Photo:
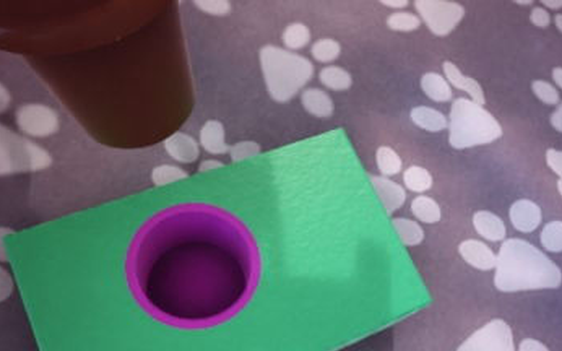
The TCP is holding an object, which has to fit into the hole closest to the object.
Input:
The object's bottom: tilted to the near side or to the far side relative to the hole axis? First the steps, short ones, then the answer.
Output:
If it were straight, the object would be seen about 35° from end-on
It's seen about 44° from end-on
Its upper end leans 44 - 35 = 9° to the far side, so its bottom points to the near side
=> Near side
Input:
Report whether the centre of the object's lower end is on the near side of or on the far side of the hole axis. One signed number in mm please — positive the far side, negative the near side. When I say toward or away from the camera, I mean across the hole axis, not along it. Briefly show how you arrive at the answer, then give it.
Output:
Bottom at (138, 105), hole at (194, 263)
Gap along the axis ≈ 30.1 mm
Pushed straight in, it lands at (156, 184)
Its miss has a component of 84.0 px to the far side
Scale that way ≈ 4.22 px/mm
Offset = 84.0 / 4.22 = 19.9 mm
=> 19.9
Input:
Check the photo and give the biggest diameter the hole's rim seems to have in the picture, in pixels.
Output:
116
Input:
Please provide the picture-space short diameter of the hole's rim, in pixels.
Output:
107
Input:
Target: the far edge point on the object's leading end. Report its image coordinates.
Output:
(133, 62)
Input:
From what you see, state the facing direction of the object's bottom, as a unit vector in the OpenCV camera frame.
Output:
[0.02, 0.40, 0.92]
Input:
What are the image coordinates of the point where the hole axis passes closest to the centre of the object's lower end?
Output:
(189, 207)
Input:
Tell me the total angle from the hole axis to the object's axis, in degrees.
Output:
13
